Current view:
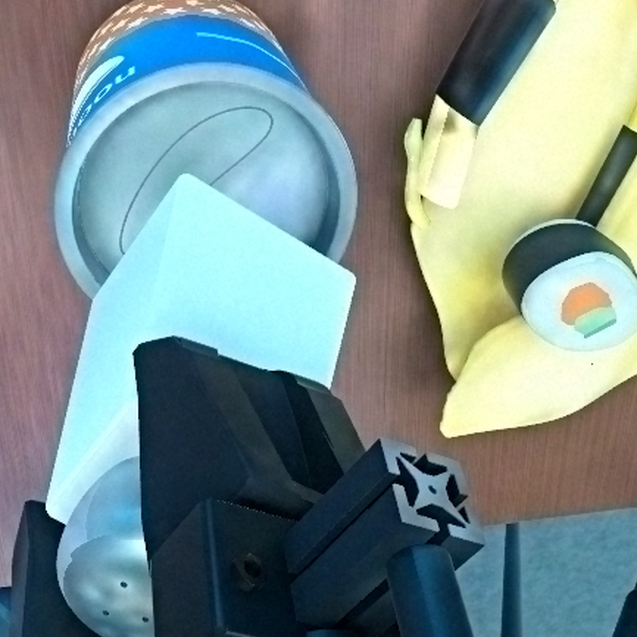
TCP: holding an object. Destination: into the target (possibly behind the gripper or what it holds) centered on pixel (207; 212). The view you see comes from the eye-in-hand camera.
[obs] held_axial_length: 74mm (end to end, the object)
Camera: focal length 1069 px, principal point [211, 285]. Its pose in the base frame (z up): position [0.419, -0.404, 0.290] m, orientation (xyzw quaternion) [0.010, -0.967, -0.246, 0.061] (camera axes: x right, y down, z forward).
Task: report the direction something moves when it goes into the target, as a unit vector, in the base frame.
[0.00, 0.00, -1.00]
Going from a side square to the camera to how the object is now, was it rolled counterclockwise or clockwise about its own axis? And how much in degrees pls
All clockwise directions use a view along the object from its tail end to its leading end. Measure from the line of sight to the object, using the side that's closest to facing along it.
21° clockwise
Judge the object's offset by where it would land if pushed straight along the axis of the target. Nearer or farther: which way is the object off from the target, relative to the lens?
Nearer
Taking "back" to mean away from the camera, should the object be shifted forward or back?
back
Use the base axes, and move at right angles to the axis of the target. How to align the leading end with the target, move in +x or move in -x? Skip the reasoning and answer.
-x
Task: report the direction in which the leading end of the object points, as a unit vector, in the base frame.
[-0.25, -0.12, -0.96]
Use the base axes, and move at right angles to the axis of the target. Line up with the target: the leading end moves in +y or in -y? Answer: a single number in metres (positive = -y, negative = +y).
-0.0038
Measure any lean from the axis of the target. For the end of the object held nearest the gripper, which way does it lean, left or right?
left
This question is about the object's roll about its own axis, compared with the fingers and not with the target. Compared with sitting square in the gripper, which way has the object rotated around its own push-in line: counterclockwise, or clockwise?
It has rotated clockwise, by 2 degrees.
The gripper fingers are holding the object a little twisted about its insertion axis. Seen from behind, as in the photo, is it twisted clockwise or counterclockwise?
Clockwise
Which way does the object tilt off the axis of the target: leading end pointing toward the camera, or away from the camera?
toward
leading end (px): [221, 287]
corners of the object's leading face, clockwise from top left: [184, 166], [359, 274], [253, 392], [91, 299]
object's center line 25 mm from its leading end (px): [201, 373]
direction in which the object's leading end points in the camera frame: [0.14, -0.56, 0.81]
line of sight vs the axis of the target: 26°
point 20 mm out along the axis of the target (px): [218, 254]
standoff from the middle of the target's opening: 0.0407 m
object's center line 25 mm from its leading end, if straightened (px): [240, 361]
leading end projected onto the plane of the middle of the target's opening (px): [198, 197]
